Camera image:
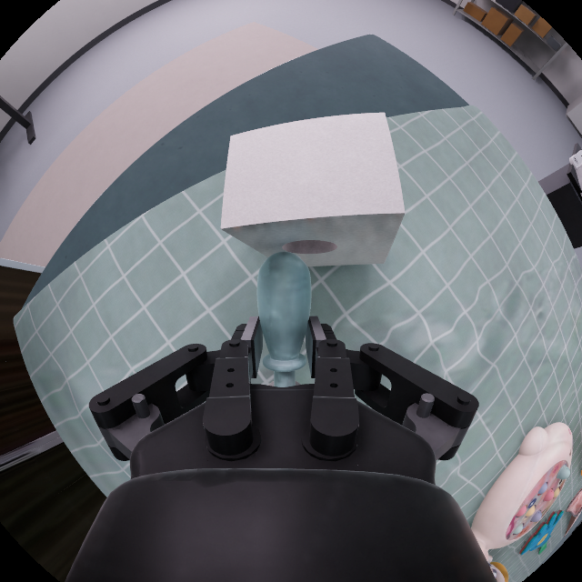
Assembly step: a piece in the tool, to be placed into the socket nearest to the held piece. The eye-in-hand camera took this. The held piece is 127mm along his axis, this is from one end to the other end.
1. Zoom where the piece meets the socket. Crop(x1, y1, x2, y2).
crop(160, 230, 380, 450)
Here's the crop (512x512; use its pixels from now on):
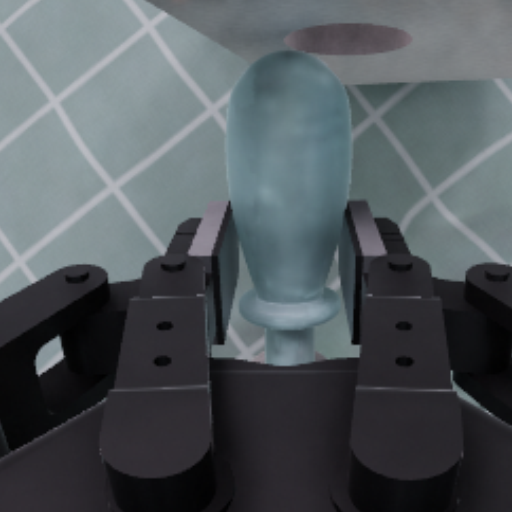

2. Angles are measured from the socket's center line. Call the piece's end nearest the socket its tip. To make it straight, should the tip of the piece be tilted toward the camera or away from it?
The tip should be tilted 8.8° away from the camera.

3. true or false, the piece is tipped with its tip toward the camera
true

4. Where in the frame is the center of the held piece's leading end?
[288, 49]

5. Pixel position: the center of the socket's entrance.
[348, 40]

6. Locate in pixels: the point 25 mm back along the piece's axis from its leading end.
[289, 149]

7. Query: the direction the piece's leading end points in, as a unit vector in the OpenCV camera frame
[0.00, -1.00, -0.06]

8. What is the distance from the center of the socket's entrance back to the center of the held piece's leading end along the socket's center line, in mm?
2.4

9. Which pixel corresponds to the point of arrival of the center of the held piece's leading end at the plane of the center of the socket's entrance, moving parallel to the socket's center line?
[289, 40]

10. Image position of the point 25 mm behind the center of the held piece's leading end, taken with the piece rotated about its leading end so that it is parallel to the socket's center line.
[288, 149]

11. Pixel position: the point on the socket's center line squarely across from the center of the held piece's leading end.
[348, 50]
